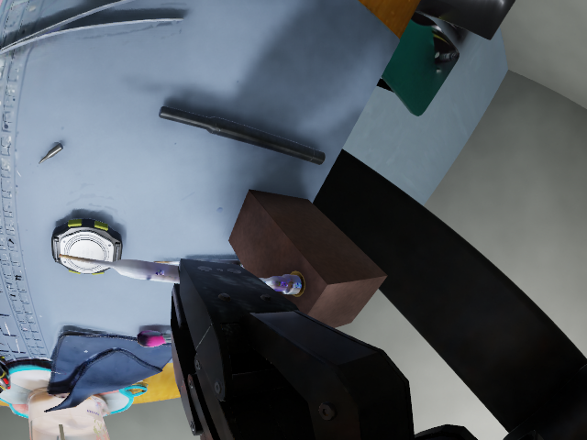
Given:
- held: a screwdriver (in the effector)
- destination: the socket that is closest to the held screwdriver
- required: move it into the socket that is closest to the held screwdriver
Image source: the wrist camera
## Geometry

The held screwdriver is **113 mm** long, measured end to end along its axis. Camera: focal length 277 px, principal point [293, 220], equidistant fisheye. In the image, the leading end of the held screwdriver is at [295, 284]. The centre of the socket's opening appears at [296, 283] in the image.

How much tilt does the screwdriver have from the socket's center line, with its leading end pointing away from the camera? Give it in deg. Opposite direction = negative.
-1

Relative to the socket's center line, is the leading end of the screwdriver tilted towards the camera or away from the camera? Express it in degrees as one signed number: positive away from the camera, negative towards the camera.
-1

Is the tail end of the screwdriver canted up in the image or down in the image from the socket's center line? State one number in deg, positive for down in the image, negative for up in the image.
-7

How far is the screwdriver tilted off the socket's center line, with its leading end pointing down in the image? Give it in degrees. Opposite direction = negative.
+7

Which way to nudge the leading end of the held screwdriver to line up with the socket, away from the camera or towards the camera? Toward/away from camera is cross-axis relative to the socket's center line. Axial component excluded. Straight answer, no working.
away

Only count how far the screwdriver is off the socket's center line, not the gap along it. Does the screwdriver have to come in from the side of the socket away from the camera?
No
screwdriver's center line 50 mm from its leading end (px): [205, 278]
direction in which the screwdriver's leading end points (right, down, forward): [0.77, 0.18, 0.61]
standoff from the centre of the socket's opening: 2.5 mm
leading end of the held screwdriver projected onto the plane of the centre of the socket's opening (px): [298, 284]
